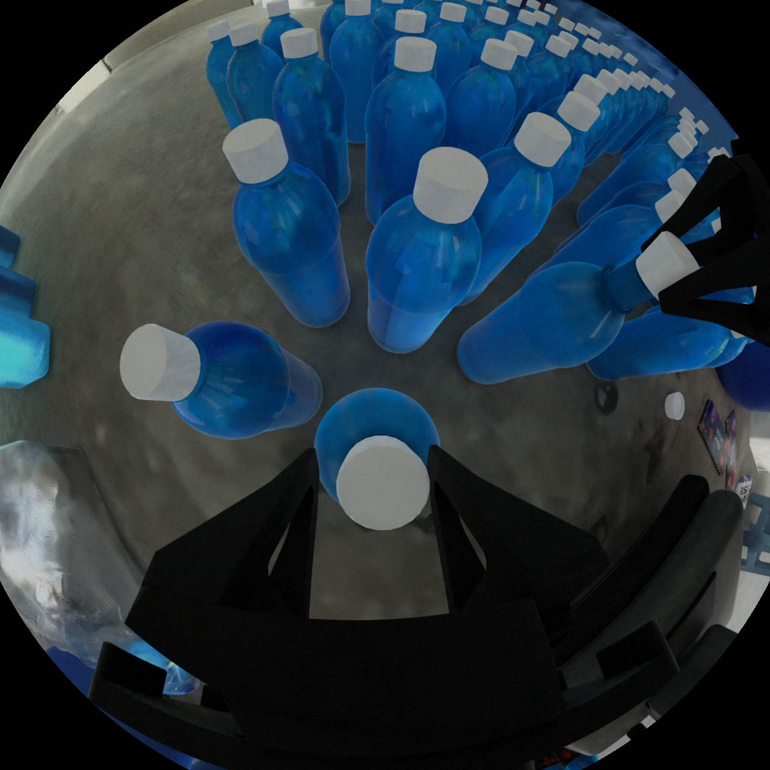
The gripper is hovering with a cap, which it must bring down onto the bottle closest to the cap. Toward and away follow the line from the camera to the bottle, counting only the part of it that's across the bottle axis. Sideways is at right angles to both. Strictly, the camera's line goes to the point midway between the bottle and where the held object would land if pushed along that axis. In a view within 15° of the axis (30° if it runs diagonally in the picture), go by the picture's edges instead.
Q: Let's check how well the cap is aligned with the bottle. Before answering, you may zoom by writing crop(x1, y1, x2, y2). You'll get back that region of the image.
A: crop(590, 210, 720, 340)
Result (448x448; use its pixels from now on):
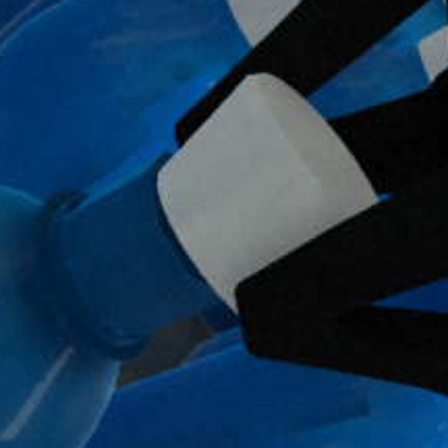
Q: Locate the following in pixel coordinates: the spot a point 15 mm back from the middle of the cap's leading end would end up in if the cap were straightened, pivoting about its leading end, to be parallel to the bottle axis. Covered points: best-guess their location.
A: (297, 213)
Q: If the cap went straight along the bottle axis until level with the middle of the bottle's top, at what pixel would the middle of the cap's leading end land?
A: (195, 261)
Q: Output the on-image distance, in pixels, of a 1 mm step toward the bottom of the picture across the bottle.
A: 6.4
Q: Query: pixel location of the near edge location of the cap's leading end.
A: (192, 261)
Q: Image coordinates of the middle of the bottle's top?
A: (195, 224)
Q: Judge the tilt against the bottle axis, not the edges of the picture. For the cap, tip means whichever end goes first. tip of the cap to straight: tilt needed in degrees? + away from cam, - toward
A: +8°
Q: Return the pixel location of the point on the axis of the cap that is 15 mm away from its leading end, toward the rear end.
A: (288, 189)
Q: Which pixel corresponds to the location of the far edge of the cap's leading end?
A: (255, 234)
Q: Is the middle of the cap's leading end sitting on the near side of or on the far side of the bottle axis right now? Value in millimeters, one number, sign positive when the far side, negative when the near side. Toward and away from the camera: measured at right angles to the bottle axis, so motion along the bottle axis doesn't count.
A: -5
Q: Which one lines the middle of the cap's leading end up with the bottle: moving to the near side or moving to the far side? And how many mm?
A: 5 mm to the far side
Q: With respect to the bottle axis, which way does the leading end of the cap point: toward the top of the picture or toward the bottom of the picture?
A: down
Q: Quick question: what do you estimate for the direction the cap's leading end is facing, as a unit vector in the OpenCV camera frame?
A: [-0.07, 0.34, 0.94]
